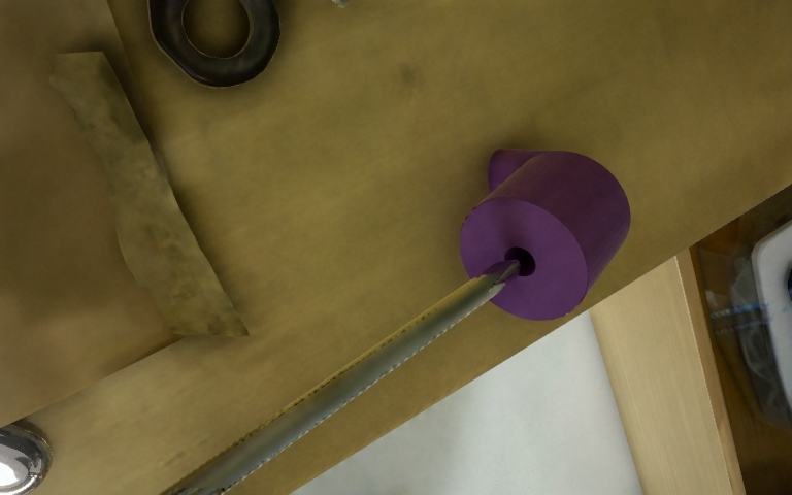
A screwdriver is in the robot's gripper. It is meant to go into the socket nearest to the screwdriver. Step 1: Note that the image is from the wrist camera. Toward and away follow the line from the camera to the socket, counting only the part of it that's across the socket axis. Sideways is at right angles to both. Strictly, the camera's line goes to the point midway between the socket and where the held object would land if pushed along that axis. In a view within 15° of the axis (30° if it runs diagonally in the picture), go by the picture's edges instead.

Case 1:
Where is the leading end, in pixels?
(517, 263)

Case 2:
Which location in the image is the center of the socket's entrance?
(519, 261)

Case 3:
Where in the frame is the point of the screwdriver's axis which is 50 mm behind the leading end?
(366, 370)

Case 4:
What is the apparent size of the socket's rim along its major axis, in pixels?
35 px

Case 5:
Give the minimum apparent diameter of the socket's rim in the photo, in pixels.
26 px

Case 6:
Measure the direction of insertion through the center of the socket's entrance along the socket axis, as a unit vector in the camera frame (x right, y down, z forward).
[0.57, -0.47, 0.68]

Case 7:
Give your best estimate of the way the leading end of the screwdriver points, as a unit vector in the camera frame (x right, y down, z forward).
[0.70, -0.40, 0.59]

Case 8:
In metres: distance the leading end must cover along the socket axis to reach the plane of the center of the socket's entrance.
0.0015 m

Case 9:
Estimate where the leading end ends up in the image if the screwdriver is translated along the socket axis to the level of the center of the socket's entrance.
(519, 260)
